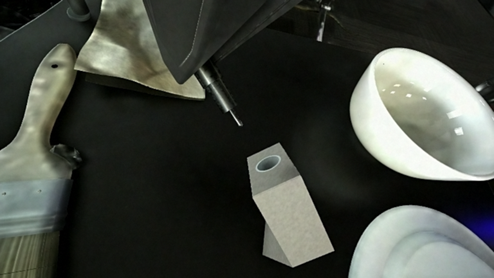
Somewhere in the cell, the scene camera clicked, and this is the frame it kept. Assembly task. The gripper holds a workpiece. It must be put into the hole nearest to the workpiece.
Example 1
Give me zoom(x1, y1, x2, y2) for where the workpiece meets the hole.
zoom(140, 40, 360, 260)
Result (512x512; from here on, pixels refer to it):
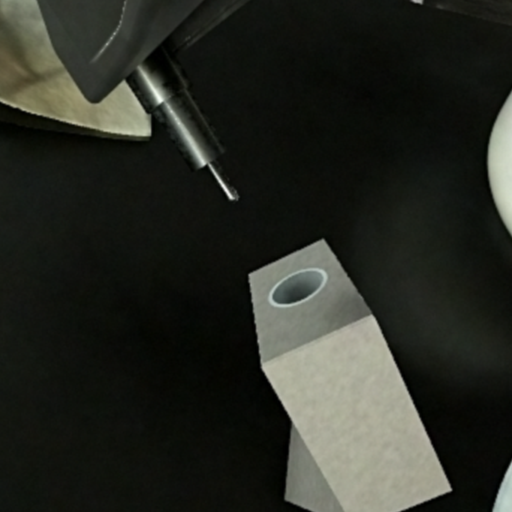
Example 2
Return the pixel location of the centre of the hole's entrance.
(297, 286)
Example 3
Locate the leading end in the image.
(235, 202)
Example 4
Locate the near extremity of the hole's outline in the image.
(304, 298)
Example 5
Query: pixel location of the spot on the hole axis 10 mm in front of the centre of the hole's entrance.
(279, 250)
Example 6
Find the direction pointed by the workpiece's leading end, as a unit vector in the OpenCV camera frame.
[0.52, 0.82, 0.24]
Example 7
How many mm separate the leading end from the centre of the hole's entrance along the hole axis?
26 mm
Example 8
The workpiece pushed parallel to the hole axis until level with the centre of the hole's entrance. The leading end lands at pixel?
(291, 310)
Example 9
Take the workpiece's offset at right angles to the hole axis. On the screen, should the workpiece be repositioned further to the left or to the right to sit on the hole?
It should be repositioned further to the right.
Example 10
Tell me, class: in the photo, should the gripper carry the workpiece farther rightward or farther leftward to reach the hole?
It should carry it farther rightward.
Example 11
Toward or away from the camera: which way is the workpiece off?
Toward the camera
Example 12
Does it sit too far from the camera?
No.
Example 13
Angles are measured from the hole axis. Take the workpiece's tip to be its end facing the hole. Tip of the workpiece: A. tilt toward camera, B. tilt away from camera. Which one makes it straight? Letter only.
B
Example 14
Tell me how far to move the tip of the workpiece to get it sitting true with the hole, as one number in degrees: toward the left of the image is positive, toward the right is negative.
5°
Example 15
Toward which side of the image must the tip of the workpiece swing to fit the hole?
Left
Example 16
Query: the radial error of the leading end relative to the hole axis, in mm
9
